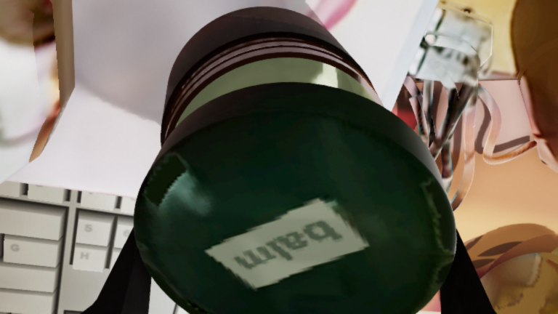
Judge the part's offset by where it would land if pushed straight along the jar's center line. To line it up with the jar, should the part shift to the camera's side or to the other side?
the camera's side
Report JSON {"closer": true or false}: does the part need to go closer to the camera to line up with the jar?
{"closer": true}
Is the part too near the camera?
No
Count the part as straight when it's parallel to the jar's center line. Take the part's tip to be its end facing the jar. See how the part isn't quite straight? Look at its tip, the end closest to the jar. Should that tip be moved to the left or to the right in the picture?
Left
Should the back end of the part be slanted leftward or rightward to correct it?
It should be slanted rightward.
